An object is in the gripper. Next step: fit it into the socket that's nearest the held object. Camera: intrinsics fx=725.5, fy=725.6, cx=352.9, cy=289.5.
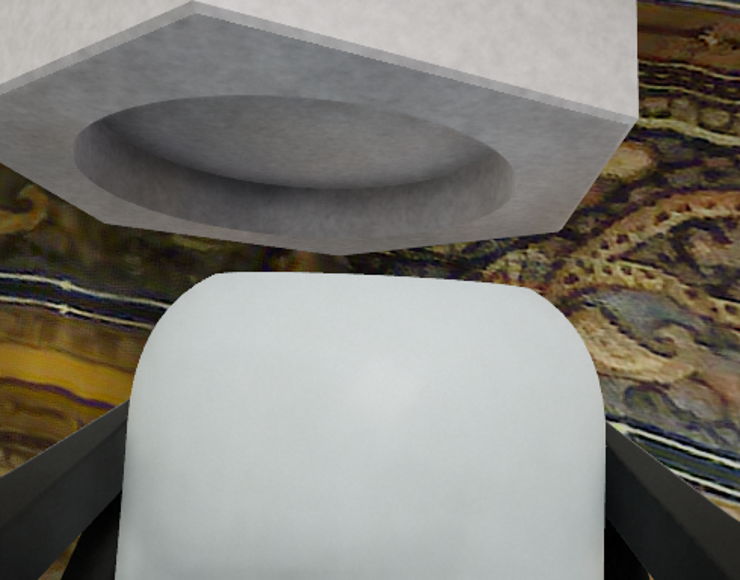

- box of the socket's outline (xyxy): [72, 95, 515, 237]
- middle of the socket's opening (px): (298, 187)
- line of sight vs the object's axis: 87°
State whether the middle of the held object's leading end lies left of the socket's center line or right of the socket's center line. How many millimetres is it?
right, 11.8 mm
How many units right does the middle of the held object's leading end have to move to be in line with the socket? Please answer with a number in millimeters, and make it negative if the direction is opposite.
-11.8
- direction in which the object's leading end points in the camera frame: [0.05, -1.00, 0.04]
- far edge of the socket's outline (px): (304, 236)
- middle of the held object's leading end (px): (371, 284)
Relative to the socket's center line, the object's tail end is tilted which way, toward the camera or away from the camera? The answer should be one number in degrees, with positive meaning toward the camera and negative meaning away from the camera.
-7
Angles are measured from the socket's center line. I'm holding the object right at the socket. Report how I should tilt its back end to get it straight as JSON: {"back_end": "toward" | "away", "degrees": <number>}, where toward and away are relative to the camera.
{"back_end": "toward", "degrees": 7}
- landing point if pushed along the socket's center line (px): (375, 191)
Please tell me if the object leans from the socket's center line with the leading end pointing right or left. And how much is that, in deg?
0°
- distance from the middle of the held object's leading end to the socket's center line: 11.8 mm
